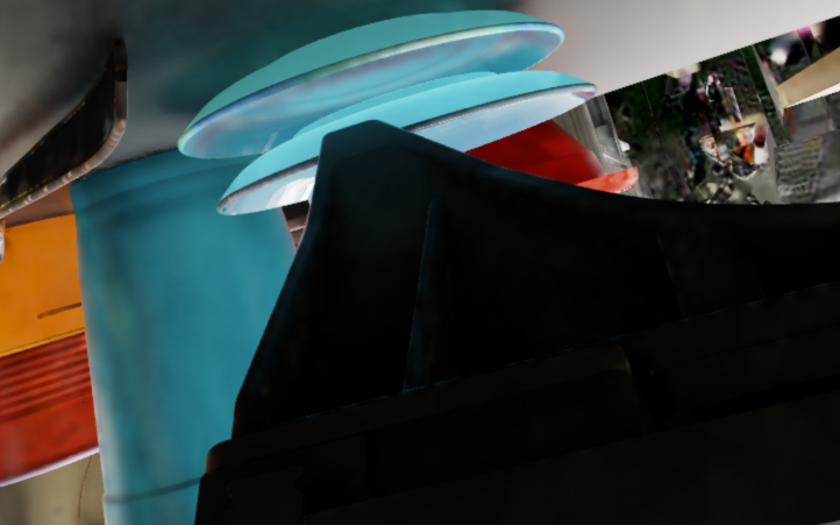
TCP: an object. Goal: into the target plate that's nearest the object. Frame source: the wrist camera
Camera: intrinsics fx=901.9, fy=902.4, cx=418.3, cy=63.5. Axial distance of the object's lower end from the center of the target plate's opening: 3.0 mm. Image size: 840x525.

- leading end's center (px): (396, 107)
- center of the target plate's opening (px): (376, 98)
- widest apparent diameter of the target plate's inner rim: 381 px
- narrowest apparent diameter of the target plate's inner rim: 63 px
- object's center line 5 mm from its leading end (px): (401, 126)
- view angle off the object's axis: 82.0 deg
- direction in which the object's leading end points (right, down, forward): [-0.30, -0.94, 0.18]
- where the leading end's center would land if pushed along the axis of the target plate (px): (392, 96)
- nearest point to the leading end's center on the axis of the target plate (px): (379, 109)
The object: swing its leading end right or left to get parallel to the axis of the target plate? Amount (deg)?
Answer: right, 0.9 deg
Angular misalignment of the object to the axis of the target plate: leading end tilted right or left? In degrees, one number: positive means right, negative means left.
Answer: -0.9
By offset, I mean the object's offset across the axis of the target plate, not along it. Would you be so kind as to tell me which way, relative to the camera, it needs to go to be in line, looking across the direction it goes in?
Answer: Toward the camera
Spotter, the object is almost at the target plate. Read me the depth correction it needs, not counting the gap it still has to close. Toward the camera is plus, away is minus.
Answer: +5 mm
